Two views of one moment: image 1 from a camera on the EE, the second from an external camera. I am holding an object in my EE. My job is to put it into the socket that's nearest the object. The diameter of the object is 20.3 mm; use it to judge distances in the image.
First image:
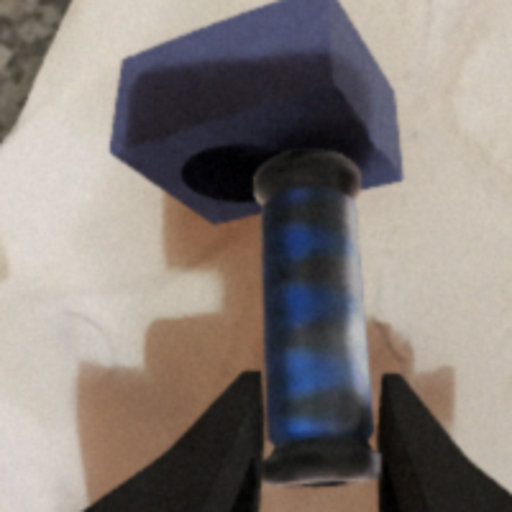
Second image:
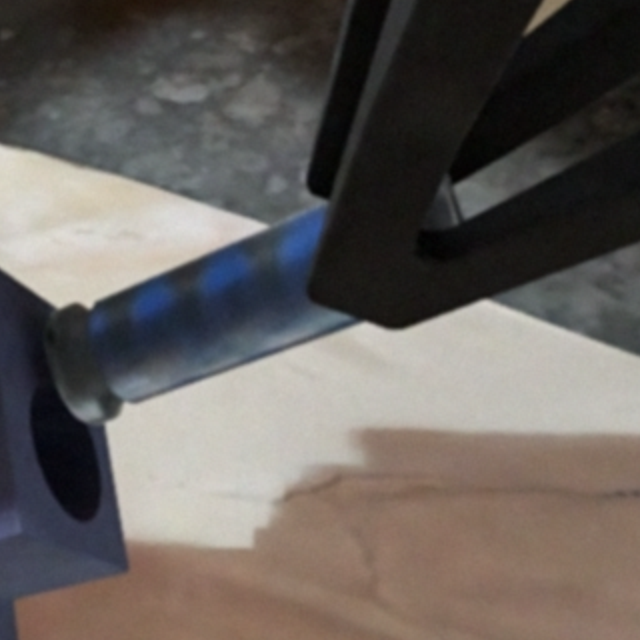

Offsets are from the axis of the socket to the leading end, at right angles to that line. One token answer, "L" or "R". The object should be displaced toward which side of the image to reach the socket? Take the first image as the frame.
L

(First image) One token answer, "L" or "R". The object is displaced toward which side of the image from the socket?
R

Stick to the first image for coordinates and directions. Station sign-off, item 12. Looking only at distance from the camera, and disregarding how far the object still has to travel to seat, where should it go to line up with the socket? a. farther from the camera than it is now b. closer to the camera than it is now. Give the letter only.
a

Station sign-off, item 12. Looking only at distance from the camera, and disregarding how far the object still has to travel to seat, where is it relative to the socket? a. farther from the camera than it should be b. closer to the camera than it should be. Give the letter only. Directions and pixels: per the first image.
b

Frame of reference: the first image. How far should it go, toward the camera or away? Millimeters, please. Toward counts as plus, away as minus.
-5.4 mm
